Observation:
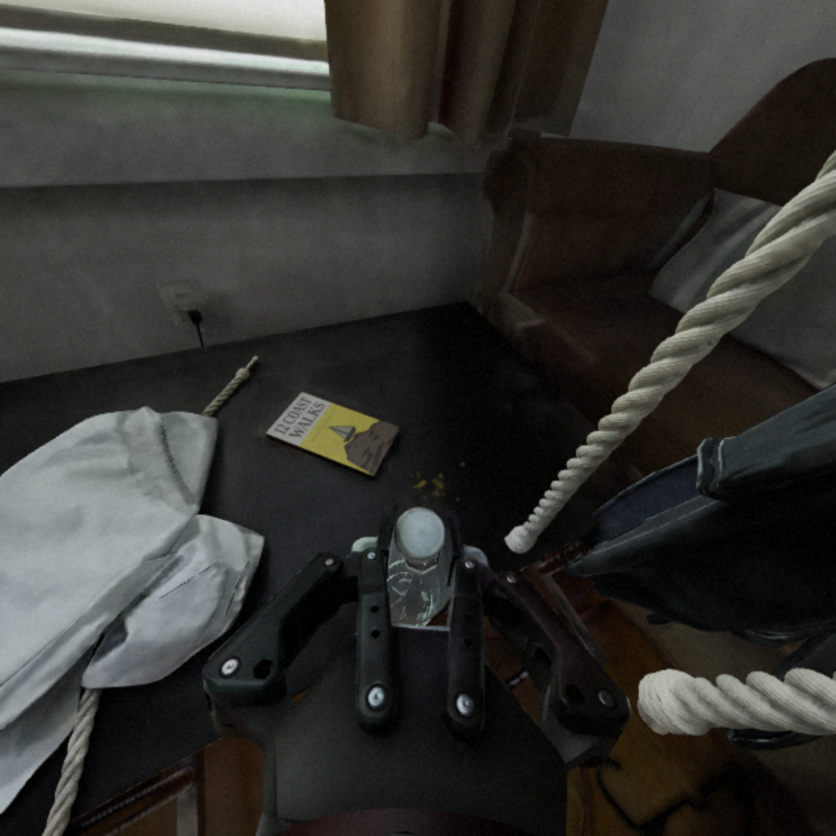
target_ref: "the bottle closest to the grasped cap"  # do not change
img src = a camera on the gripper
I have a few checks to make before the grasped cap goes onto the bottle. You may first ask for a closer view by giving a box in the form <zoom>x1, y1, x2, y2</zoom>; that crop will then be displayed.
<zoom>340, 450, 480, 590</zoom>
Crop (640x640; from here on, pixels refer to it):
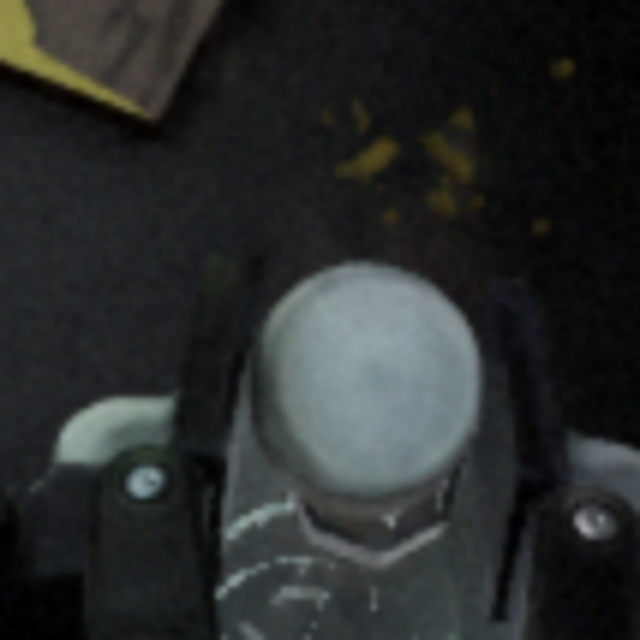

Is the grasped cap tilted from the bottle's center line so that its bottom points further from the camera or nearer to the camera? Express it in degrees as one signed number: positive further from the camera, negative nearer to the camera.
+4

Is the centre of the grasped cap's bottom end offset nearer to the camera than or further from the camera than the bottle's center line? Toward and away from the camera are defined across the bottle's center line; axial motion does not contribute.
Further

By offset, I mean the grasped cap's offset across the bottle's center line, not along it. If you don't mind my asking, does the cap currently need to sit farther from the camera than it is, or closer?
closer

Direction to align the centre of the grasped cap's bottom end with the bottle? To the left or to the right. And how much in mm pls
Right, 3.7 mm

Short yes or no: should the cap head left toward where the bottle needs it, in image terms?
No

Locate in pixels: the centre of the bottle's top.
[374, 453]

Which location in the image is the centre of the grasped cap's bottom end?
[362, 398]

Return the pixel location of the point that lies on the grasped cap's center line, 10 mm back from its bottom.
[367, 378]

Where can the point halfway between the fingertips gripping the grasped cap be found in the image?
[368, 321]

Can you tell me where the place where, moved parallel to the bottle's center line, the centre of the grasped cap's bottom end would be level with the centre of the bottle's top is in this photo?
[360, 405]
